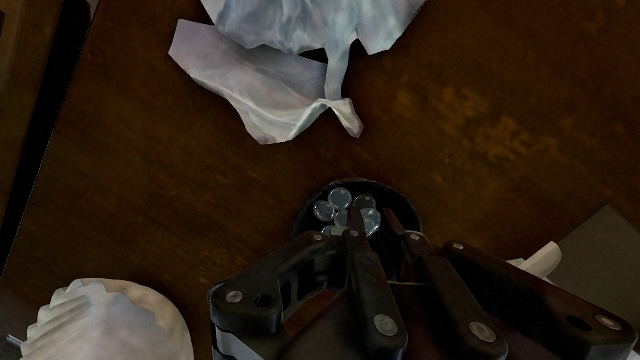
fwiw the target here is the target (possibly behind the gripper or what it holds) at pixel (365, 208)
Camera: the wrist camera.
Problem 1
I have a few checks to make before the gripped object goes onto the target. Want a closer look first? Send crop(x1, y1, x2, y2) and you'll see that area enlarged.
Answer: crop(340, 150, 440, 250)
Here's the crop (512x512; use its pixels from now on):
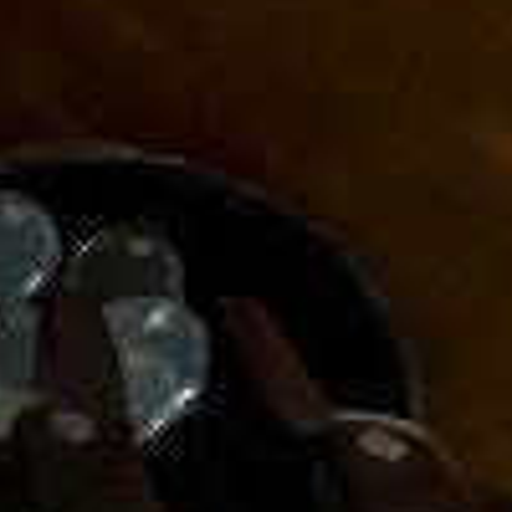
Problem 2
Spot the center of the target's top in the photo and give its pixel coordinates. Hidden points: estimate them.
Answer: (128,297)
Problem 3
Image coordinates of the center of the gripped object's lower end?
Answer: (138,349)
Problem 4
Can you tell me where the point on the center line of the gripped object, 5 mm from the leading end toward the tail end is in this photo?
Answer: (144,369)
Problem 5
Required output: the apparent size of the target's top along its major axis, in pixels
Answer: 75 px
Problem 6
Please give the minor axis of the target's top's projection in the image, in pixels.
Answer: 68 px
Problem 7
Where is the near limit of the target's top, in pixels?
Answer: (118,263)
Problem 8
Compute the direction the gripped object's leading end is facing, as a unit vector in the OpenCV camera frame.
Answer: [0.04, -0.37, 0.93]
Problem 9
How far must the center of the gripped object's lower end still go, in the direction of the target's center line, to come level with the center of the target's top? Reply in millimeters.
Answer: 22.7 mm
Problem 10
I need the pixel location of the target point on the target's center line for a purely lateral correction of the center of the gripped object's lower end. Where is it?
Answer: (148,362)
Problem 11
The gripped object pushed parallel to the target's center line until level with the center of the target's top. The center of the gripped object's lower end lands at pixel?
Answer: (119,285)
